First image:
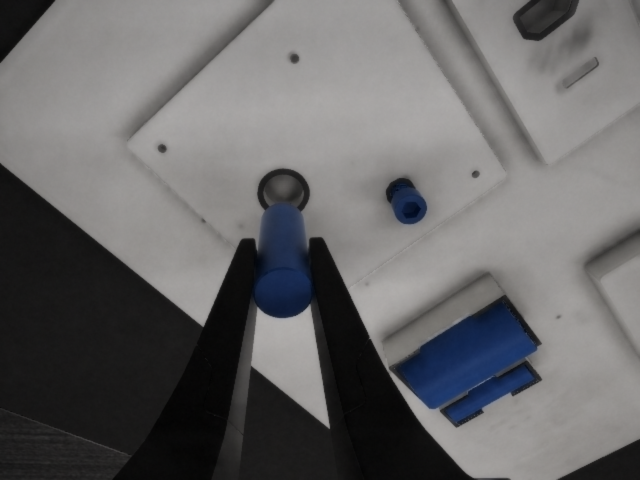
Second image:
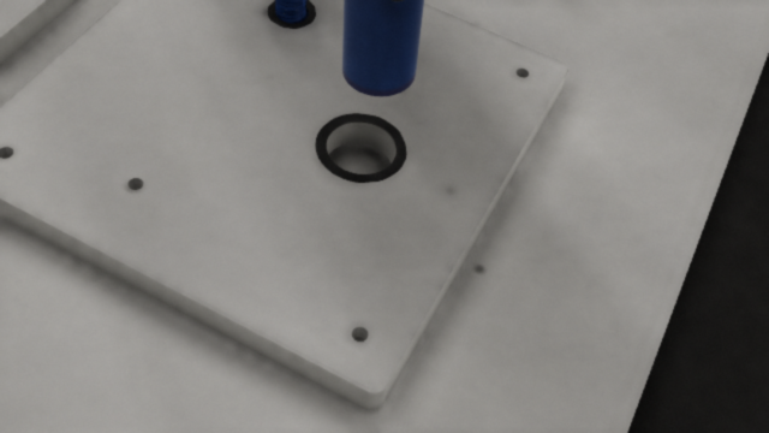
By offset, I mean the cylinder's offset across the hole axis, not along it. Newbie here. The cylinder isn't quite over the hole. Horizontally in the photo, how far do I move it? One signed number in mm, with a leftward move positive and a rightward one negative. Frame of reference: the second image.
+1.5 mm

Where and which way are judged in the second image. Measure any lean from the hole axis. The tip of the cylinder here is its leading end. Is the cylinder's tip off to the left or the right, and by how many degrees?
The right, 4°

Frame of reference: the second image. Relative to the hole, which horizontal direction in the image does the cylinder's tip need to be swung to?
Left
